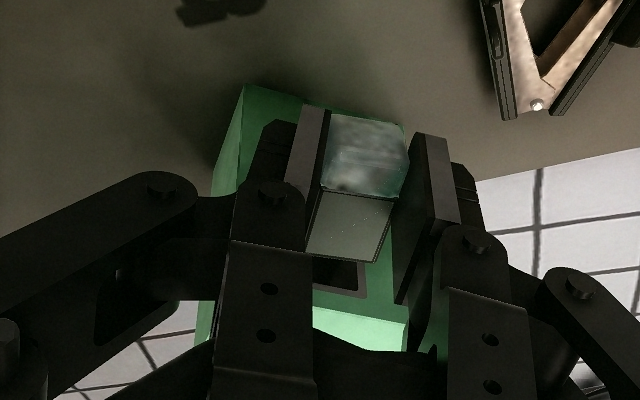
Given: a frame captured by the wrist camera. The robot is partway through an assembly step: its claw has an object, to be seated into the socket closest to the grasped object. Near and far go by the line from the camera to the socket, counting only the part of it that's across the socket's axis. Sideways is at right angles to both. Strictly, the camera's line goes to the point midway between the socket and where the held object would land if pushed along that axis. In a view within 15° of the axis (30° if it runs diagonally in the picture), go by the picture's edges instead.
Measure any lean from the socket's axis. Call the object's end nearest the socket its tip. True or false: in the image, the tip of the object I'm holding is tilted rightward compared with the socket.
True
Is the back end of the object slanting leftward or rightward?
It slants leftward.
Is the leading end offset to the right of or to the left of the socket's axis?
right
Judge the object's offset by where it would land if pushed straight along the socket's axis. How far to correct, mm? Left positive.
2.1 mm
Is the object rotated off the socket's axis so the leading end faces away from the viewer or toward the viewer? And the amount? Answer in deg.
4° toward
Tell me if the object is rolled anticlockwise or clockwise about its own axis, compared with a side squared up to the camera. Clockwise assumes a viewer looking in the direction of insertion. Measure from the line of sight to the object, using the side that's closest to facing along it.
anticlockwise
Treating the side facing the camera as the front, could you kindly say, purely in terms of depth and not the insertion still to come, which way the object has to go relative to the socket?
Toward the front
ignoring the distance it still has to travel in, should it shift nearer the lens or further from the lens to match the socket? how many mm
nearer the lens, 2.1 mm
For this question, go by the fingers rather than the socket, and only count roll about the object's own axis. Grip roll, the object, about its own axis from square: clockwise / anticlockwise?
anticlockwise
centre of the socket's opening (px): [316, 253]
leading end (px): [334, 238]
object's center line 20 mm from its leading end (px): [355, 176]
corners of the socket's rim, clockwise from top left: [276, 216], [354, 234], [358, 291], [274, 274]
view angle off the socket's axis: 44°
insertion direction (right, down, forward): [-0.34, 0.66, 0.67]
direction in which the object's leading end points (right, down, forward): [-0.23, 0.76, 0.61]
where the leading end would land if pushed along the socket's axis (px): [326, 252]
